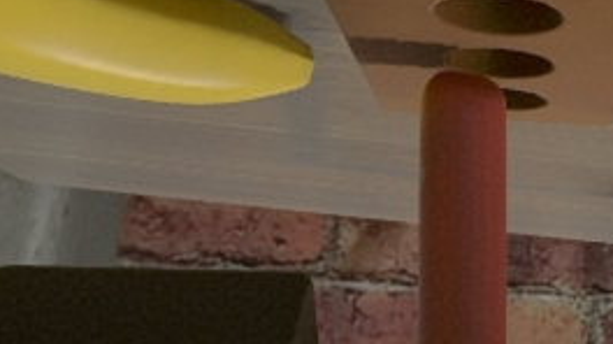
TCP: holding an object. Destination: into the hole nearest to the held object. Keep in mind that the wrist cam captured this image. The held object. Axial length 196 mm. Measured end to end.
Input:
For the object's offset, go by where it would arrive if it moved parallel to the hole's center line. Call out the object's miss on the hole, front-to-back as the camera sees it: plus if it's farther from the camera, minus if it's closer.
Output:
-3 mm
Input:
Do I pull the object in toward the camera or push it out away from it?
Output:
Push it out away from the camera, 3 mm.
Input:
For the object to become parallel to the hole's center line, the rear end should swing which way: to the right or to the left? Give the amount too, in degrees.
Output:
1 degree right
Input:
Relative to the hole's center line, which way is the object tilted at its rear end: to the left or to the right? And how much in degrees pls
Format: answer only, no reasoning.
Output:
1 degree left
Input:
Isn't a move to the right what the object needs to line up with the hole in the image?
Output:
Yes
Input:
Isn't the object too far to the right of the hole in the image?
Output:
No
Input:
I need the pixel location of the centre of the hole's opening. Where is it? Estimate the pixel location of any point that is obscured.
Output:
[497, 63]
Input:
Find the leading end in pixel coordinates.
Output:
[463, 74]
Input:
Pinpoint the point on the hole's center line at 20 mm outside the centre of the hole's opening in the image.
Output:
[490, 177]
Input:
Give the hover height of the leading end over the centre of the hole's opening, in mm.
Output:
3
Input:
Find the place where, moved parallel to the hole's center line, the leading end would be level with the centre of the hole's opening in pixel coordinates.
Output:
[464, 57]
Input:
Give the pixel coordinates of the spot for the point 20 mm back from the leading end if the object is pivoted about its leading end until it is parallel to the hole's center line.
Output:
[454, 190]
